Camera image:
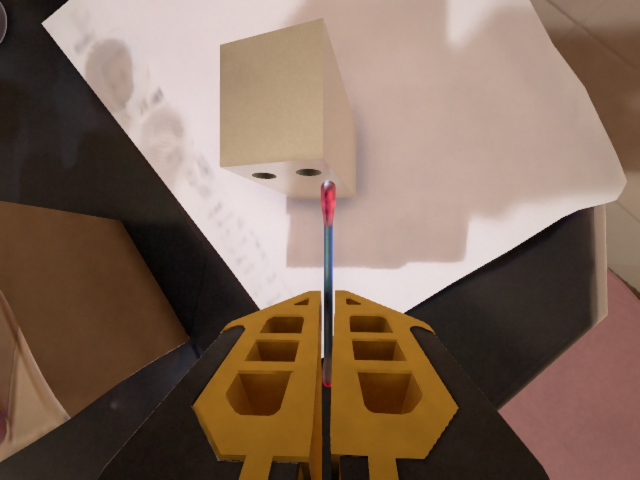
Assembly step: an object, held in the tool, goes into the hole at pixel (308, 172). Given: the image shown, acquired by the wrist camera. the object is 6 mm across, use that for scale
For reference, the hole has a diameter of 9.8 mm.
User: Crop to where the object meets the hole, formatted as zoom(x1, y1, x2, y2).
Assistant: zoom(280, 160, 380, 260)
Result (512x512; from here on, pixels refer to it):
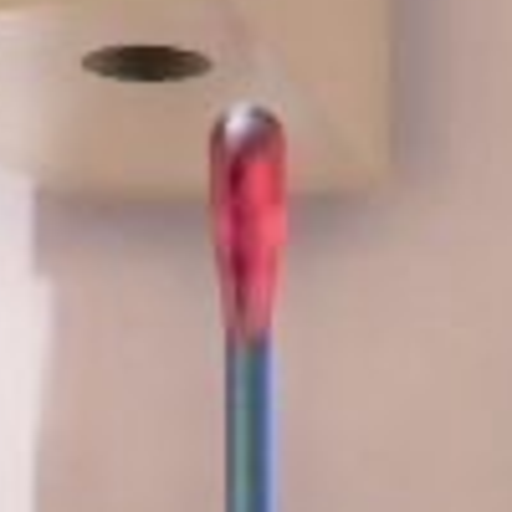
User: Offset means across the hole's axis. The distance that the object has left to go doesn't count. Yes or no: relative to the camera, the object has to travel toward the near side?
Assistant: Yes
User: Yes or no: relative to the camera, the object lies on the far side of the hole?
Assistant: Yes
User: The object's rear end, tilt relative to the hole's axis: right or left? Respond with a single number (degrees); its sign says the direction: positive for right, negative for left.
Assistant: 0
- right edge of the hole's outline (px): (213, 64)
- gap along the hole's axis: 2.1 mm
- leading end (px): (247, 106)
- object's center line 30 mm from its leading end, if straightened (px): (245, 498)
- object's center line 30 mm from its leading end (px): (247, 498)
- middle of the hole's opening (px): (146, 64)
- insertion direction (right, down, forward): [0.01, -1.00, -0.01]
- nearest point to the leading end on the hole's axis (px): (146, 92)
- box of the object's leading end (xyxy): [214, 97, 279, 113]
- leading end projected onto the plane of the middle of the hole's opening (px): (247, 78)
